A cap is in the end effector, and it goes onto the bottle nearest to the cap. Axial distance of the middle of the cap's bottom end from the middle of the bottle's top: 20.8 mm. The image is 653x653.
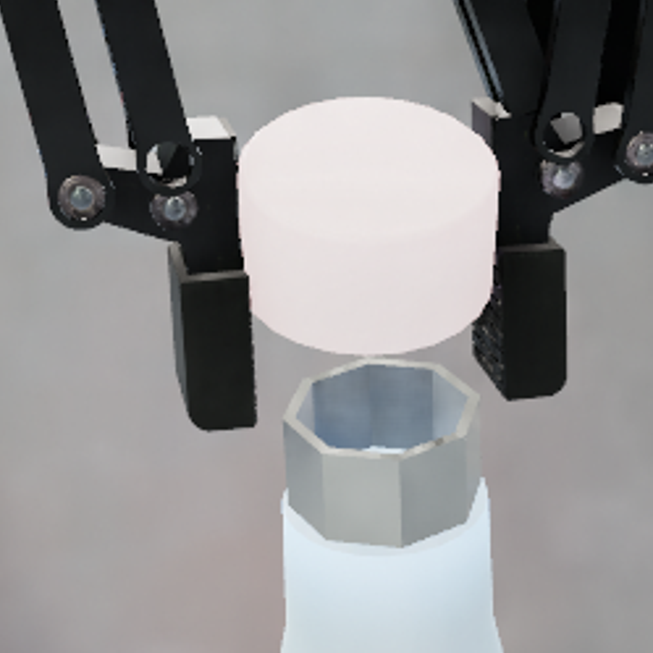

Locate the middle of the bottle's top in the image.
(382, 406)

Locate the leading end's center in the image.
(366, 275)

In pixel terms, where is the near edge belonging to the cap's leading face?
(368, 355)

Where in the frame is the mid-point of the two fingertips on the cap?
(369, 364)

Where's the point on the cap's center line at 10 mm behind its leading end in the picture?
(368, 206)

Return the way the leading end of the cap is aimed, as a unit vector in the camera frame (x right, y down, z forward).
[-0.06, 0.82, 0.58]

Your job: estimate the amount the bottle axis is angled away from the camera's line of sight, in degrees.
58°

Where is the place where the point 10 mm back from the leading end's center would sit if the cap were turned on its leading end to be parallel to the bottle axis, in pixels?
(363, 199)

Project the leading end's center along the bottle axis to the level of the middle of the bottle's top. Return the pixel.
(372, 425)

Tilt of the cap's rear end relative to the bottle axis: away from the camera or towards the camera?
towards

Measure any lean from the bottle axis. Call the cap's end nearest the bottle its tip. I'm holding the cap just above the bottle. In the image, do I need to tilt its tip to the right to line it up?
Yes

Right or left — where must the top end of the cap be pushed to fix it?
It must be pushed to the left.

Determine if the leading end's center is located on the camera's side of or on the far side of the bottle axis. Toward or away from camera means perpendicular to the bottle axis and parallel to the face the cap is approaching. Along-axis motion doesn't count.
camera's side

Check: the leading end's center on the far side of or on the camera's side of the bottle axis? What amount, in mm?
camera's side, 4.2 mm

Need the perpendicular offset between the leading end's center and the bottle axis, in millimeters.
4.4 mm
